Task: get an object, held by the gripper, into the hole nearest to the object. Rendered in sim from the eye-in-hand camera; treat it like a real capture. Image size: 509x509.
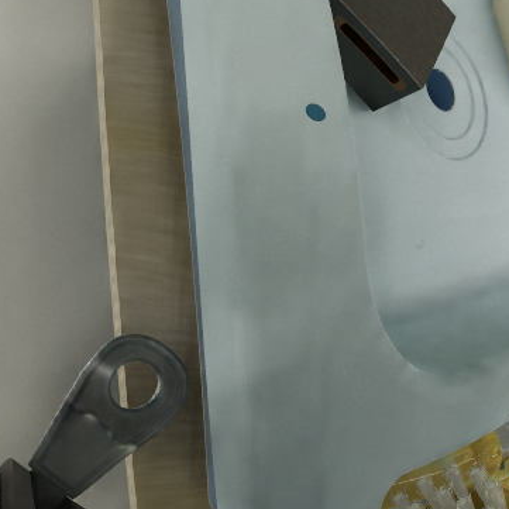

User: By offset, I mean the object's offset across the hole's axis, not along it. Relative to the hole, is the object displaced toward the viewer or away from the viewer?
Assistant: Away from the viewer
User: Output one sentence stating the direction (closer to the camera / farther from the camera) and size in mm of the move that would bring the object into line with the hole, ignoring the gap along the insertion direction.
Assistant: Move it 7.7 mm closer to the camera.
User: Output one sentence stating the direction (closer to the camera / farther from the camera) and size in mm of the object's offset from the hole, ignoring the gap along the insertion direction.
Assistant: The object is 7.7 mm farther from the camera.
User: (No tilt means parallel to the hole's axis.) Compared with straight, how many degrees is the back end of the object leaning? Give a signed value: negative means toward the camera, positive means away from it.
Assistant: -4°
